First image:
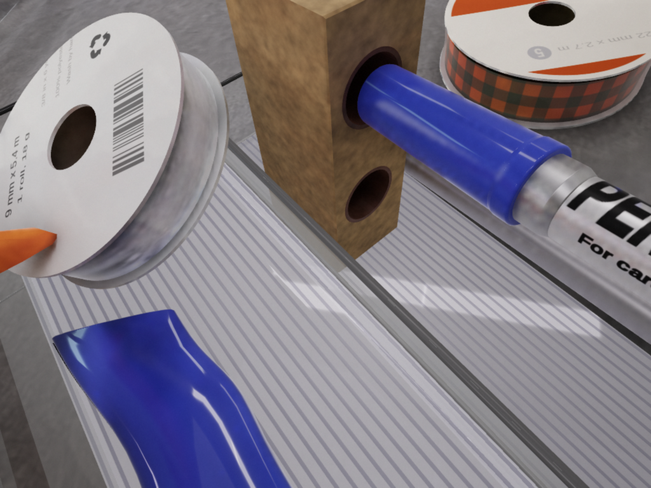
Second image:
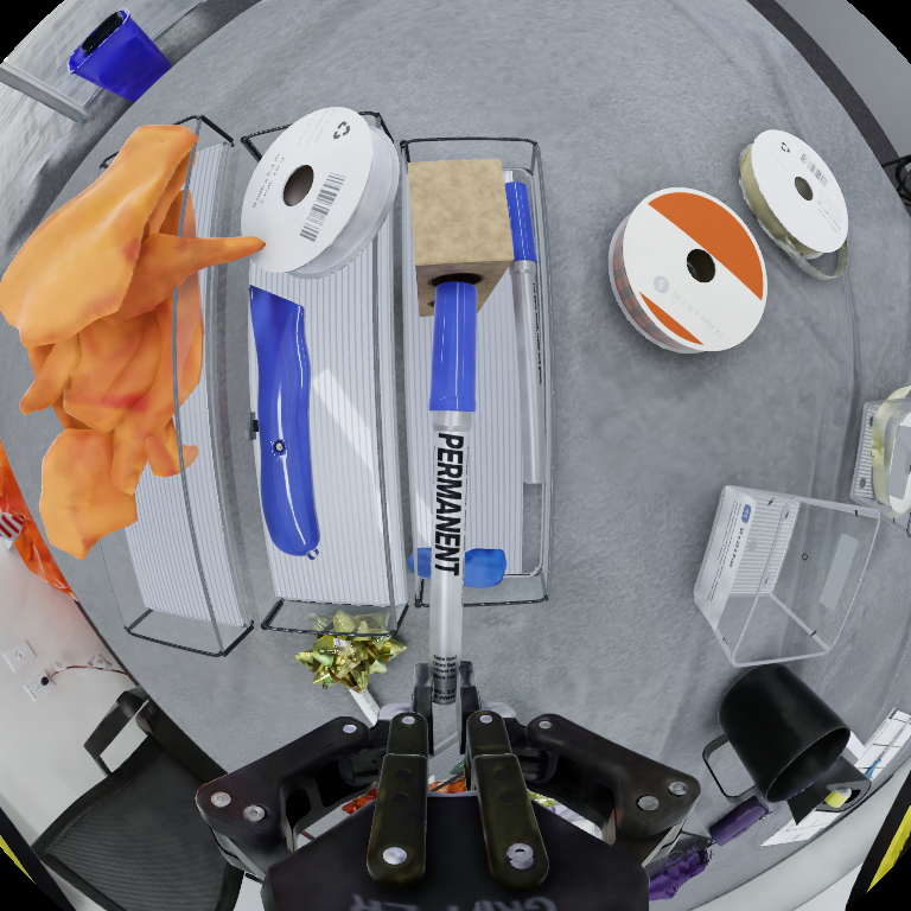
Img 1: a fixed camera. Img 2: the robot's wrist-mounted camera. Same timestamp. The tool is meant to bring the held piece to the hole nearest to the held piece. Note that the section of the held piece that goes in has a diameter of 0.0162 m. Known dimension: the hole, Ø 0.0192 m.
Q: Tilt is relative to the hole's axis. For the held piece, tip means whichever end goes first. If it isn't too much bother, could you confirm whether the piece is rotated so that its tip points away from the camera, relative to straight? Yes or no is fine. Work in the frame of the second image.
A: Yes

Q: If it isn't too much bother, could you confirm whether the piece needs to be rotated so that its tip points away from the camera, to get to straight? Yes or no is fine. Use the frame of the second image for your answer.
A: No

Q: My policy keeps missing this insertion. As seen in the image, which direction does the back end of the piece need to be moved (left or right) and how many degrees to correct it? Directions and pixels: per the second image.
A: Right, 7 degrees
